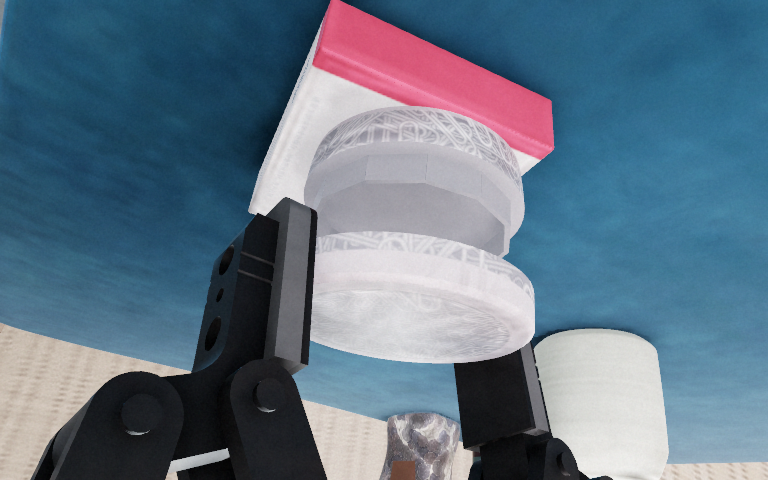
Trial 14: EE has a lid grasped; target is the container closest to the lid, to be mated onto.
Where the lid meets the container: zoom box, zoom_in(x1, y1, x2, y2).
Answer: zoom_in(200, 0, 660, 460)
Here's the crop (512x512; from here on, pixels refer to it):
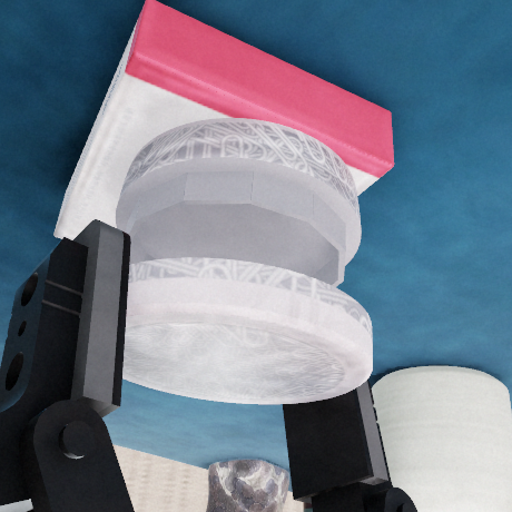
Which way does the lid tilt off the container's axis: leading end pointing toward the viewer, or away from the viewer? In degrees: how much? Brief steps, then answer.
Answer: If it were straight, the lid would be seen about 66° from end-on
It's seen about 69° from end-on
Its tail end leans 69 - 66 = 3° away from the viewer, so its leading end points toward the viewer
Final answer: Toward, 3°
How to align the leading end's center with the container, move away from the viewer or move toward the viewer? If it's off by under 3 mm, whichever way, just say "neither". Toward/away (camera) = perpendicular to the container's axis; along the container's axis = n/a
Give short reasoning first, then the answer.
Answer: Leading end at (225, 324), container at (232, 265)
Gap along the axis ≈ 19.7 mm
Pushed straight on, it lands at (233, 248)
Its miss has a component of 16.8 px toward the viewer
Scale that way ≈ 2.09 px/mm
Offset = 16.8 / 2.09 = 8.0 mm
Final answer: Away
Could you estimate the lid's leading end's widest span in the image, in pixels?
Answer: 288 px
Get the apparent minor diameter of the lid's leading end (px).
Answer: 106 px
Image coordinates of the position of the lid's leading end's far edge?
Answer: (221, 366)
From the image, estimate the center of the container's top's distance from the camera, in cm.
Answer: 14.6 cm
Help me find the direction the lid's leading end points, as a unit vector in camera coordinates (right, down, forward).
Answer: [0.12, -0.89, 0.45]
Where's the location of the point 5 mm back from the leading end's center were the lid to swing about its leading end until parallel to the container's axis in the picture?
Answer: (223, 345)
